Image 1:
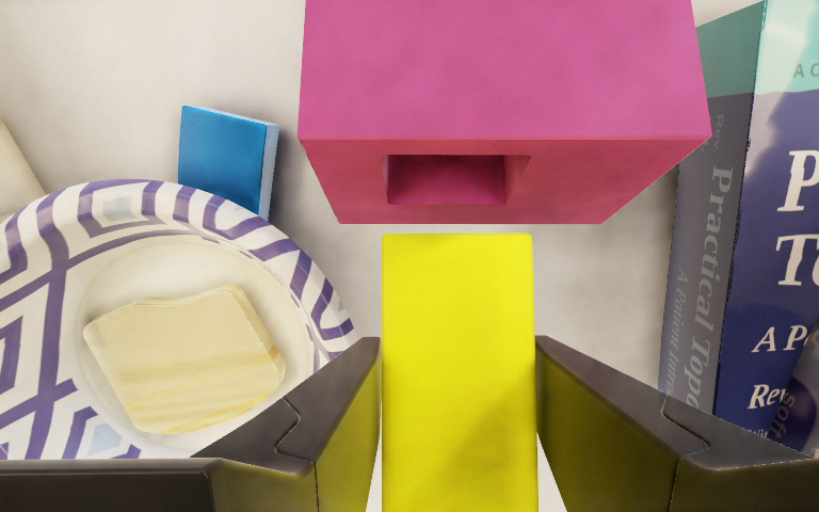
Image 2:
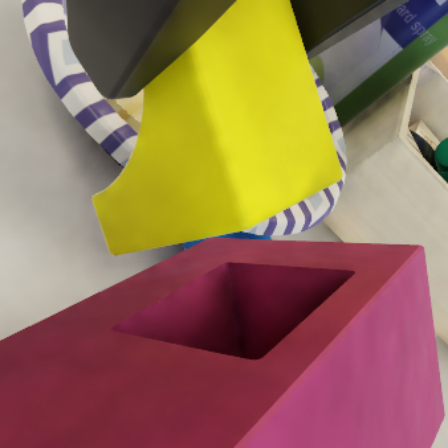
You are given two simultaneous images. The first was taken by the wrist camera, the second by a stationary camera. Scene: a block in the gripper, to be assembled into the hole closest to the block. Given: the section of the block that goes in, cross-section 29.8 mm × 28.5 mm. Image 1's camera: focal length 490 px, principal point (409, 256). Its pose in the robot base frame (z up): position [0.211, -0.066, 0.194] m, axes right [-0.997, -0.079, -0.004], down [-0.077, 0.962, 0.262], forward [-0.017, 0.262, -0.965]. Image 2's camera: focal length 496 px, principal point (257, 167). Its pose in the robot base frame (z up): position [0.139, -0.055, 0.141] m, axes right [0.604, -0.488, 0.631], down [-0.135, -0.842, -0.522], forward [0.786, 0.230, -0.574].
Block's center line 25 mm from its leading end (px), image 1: (453, 353)
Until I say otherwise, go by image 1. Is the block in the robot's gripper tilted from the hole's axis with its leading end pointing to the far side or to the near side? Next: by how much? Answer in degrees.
10° to the near side
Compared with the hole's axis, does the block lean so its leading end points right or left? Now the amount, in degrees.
1° right
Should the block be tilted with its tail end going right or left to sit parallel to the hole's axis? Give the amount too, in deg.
1° right
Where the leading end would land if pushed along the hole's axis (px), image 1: (451, 179)
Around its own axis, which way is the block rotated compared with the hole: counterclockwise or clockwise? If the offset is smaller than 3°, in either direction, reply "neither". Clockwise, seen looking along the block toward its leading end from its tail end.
neither
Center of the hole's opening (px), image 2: (238, 299)
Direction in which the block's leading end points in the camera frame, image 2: [0.30, 0.95, 0.03]
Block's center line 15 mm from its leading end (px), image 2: (205, 129)
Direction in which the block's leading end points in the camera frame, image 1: [0.00, -1.00, 0.07]
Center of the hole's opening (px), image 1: (450, 182)
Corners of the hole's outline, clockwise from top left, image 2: (107, 329), (226, 261), (357, 270), (258, 361)
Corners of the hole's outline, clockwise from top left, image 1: (380, 154), (533, 154), (505, 204), (387, 204)
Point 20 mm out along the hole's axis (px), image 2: (218, 184)
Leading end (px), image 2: (233, 217)
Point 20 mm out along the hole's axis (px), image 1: (452, 266)
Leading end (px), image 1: (452, 239)
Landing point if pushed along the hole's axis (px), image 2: (247, 300)
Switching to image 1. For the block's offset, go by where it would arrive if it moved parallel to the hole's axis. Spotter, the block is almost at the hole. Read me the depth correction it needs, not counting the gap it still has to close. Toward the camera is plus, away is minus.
-1.9 mm
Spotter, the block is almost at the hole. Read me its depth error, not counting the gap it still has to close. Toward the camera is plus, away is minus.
+1.9 mm
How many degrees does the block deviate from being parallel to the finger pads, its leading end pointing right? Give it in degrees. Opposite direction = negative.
0
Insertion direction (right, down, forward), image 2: [0.16, 0.98, 0.13]
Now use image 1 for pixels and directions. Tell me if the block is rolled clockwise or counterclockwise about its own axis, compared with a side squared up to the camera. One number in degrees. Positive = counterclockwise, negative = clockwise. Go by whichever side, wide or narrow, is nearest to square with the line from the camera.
-4
